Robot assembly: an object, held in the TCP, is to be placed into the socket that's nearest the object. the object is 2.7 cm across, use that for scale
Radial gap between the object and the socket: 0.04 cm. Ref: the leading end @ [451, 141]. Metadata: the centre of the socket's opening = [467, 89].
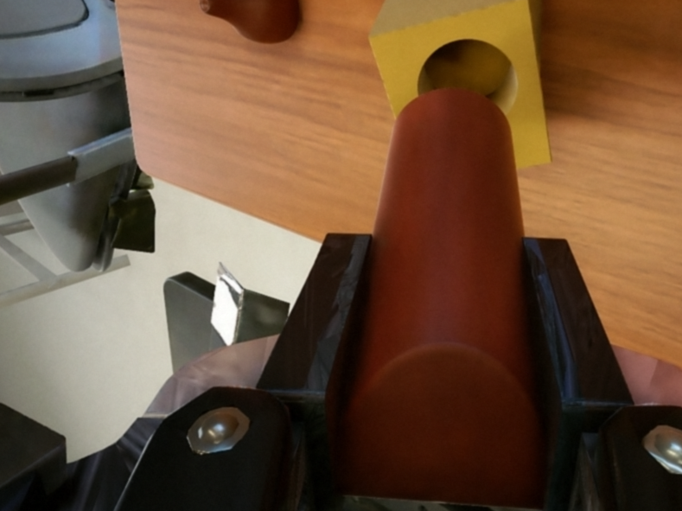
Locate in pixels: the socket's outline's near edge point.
[468, 39]

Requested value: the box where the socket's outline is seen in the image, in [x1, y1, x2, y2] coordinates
[417, 39, 517, 133]

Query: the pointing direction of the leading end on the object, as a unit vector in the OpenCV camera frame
[0.05, -0.66, 0.75]

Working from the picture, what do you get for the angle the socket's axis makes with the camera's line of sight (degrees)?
24°

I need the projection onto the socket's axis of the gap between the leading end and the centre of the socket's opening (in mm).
34 mm

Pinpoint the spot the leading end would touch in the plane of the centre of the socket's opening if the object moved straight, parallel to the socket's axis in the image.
[454, 81]

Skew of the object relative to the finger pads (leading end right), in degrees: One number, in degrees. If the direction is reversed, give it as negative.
1

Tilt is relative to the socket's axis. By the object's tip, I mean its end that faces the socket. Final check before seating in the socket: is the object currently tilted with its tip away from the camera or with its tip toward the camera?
It is tilted with its tip 4° toward the camera.

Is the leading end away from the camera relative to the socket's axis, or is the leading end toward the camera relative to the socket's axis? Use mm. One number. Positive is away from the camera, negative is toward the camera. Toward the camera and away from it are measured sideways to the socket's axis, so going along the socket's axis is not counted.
-2

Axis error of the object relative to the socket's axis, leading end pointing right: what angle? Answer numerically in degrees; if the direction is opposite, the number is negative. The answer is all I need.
-1

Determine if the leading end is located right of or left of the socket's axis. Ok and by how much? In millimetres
Left, 4 mm

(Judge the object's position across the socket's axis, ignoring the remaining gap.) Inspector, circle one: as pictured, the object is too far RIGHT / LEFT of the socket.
Left
